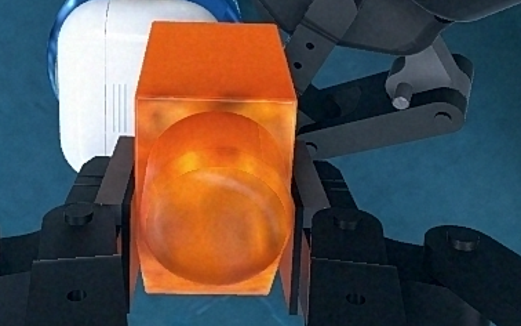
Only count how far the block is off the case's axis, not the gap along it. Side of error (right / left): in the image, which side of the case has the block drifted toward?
Right

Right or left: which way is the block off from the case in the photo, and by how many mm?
Right, 19.3 mm

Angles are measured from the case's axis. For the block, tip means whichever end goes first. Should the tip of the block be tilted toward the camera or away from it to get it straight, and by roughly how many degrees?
Away from the camera, 2°

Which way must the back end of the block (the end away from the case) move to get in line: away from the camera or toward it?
Toward it
